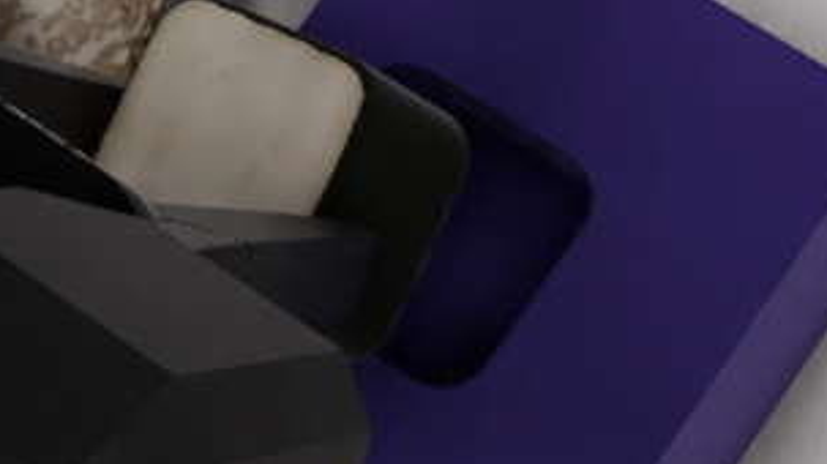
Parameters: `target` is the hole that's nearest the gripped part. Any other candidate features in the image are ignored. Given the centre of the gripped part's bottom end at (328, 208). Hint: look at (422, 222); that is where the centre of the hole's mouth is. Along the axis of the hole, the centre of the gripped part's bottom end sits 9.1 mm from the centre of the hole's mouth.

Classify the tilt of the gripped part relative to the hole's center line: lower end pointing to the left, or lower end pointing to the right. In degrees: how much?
Right, 15°

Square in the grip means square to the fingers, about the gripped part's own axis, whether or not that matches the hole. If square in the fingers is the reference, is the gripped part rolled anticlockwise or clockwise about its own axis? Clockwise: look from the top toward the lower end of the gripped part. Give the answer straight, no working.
Anticlockwise

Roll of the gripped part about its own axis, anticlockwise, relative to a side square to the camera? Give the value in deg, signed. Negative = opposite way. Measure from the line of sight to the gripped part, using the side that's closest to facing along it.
0

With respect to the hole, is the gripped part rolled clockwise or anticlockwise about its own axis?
Anticlockwise

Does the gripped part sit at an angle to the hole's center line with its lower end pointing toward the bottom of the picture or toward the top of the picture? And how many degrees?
Up, 2°

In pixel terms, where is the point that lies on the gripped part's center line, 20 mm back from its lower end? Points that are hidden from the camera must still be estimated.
(236, 163)

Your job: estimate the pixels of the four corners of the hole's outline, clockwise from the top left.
(389, 44), (613, 181), (456, 407), (231, 263)

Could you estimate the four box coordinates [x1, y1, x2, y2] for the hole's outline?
[231, 44, 613, 407]

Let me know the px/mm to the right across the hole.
6.4

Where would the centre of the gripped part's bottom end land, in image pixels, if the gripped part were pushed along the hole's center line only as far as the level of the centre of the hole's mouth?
(352, 229)
